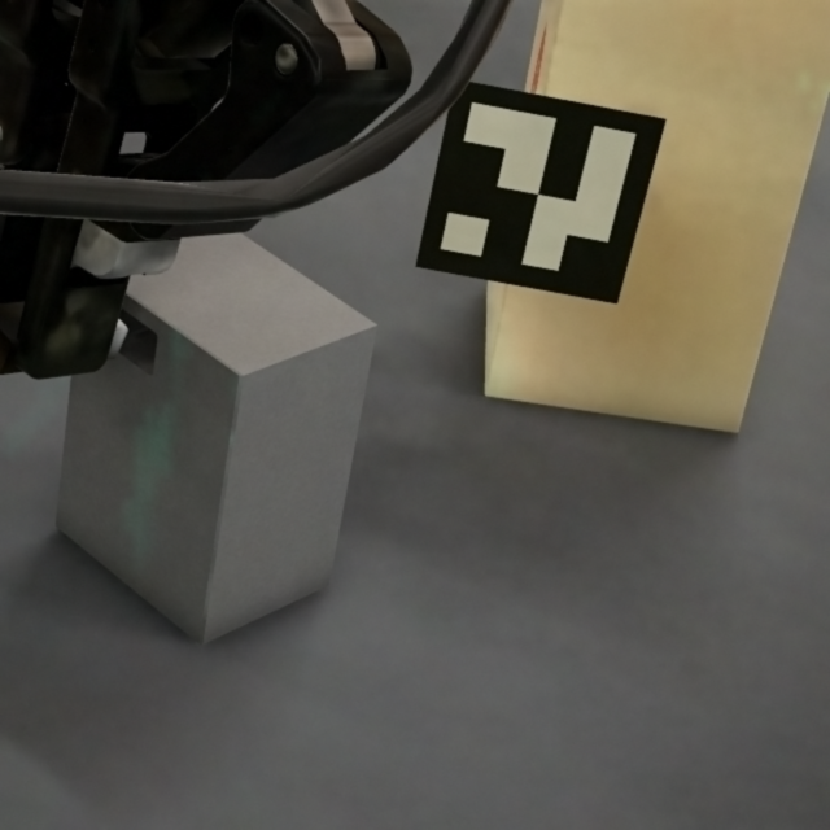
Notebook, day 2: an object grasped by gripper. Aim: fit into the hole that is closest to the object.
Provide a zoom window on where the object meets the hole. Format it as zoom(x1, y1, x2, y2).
zoom(0, 190, 250, 440)
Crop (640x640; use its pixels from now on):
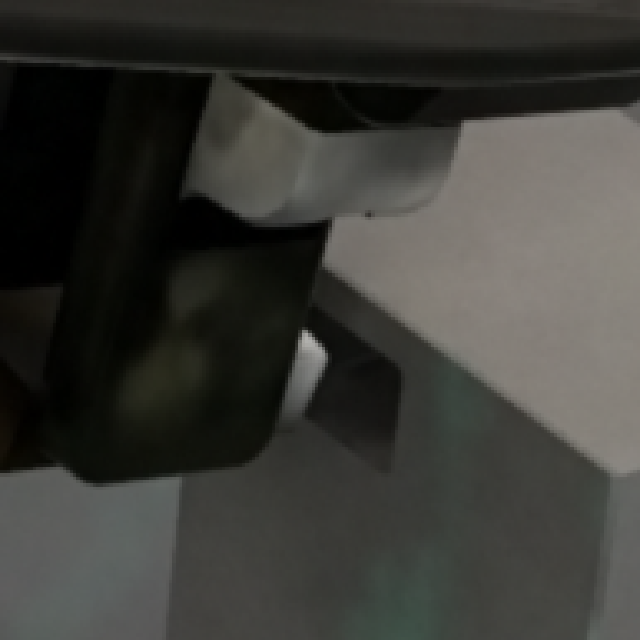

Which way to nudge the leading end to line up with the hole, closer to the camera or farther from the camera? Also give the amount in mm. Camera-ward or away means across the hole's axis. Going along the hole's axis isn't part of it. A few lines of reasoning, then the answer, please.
Leading end at (267, 348), hole at (338, 382)
Gap along the axis ≈ 4.7 mm
Pushed straight in, it lands at (310, 333)
Its miss has a component of 10.8 px farther from the camera
Scale that way ≈ 6.88 px/mm
Offset = 10.8 / 6.88 = 1.6 mm
Final answer: closer, 1.6 mm

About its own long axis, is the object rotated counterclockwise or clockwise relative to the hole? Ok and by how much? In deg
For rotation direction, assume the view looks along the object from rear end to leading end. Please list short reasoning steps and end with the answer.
Across its leading end, its midline runs from (248, 388) to (285, 307)
Matched to the hole, that would run from (254, 393) to (279, 302)
So it's rolled about 10° clockwise
Final answer: clockwise, 10°

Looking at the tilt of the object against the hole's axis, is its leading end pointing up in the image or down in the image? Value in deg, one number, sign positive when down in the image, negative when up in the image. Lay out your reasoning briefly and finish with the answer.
Leading end at (267, 348)
20 mm back along its center line: (82, 371)
If it were straight, that would be at (76, 413)
The difference has a component of 37.7 px up in the image
At about 12.29 px/mm, that's 37.7 / 12.29 = 3.1 mm
Its rear end leans asin(3.1 / 20) = 9° that way, so its leading end points down in the image
Final answer: 9

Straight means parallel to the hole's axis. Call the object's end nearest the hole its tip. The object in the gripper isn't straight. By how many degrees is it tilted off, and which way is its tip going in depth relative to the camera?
7°, tip away from the camera

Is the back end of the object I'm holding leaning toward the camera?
Yes.

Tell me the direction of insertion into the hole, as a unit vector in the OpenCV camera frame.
[0.69, -0.29, 0.66]
